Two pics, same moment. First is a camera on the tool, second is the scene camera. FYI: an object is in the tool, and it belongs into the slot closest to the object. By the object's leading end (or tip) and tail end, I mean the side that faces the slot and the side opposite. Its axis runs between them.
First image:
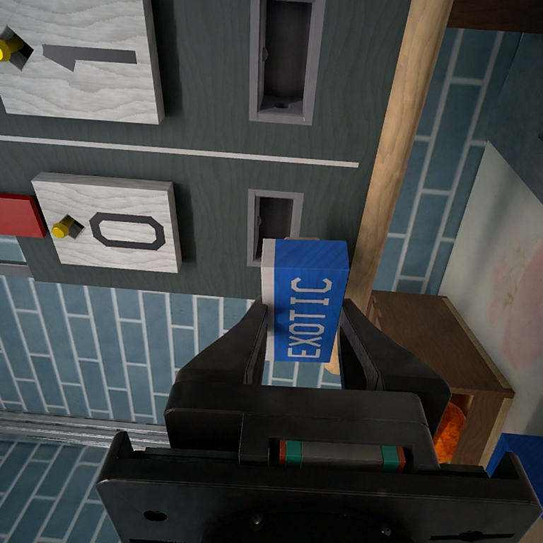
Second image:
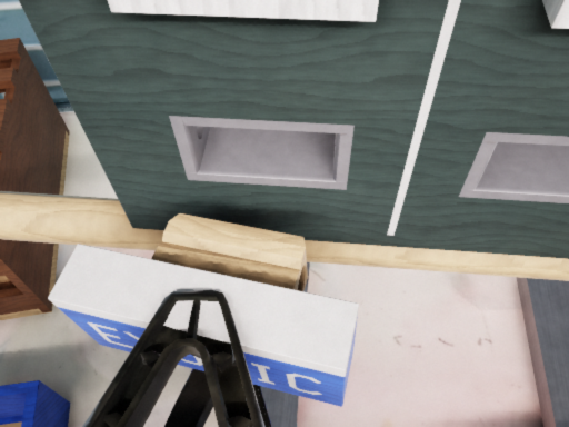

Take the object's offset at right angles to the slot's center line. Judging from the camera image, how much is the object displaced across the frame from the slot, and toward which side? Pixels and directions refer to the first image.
15 mm toward the right

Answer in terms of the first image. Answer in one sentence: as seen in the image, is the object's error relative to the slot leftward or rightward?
Its error is rightward.

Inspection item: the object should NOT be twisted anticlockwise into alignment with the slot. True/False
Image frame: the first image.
True

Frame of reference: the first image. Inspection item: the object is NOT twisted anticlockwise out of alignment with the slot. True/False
False

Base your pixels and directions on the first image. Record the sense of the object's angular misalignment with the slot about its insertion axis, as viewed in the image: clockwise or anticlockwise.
anticlockwise

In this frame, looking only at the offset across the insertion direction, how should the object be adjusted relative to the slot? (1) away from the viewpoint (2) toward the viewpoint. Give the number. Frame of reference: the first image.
2

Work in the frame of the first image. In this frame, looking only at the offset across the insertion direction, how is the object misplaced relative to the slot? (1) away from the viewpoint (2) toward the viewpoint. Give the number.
1

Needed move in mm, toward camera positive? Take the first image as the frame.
5 mm

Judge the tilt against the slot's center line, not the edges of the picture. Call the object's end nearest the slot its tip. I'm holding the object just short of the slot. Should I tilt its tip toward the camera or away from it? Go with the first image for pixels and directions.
Away from the camera.

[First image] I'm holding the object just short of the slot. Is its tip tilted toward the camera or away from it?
Toward the camera.

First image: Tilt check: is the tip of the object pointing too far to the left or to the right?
left

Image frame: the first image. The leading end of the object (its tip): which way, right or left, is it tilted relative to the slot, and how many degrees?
Left, 2°

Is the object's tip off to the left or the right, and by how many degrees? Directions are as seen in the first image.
The left, 2°
